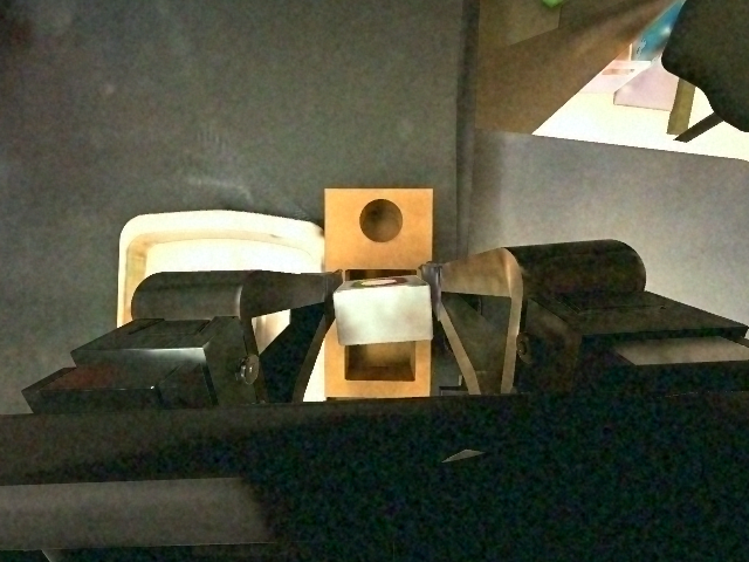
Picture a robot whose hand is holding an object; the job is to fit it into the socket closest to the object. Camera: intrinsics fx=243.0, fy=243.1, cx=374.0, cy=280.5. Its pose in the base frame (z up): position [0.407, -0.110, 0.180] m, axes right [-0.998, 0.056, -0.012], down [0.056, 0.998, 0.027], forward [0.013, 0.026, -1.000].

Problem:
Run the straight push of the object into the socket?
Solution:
No. Tilt the object's tail end 6° up in the image, pivoting on its leading end. Twist it 5° clockwise, as seen from its tail end. Shift the object 3.0 mm up in the image. Then guide it straight in.

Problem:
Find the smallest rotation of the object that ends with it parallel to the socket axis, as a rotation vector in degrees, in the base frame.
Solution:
[6, -1, 0]

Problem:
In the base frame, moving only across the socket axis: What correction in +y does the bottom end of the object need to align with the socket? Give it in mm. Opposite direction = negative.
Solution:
-3.0

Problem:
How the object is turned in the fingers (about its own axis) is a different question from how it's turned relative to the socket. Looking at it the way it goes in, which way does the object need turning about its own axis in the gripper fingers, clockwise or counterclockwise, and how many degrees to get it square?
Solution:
2° clockwise

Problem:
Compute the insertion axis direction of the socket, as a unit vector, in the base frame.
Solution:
[0.00, 0.00, -1.00]
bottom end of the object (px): (381,297)
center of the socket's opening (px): (380,290)
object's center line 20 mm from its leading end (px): (381,306)
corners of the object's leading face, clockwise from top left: (343,280), (416,274), (418,314), (348,320)
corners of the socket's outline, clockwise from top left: (344,269), (416,269), (416,312), (344,312)
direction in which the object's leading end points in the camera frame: [0.02, -0.13, 0.99]

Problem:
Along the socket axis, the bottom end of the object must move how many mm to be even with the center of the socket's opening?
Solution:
Unclear from nearly end-on: probably 6 to 21 mm. A look from the side would help.
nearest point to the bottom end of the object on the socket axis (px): (380,292)
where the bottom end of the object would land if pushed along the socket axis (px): (381,296)
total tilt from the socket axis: 6°
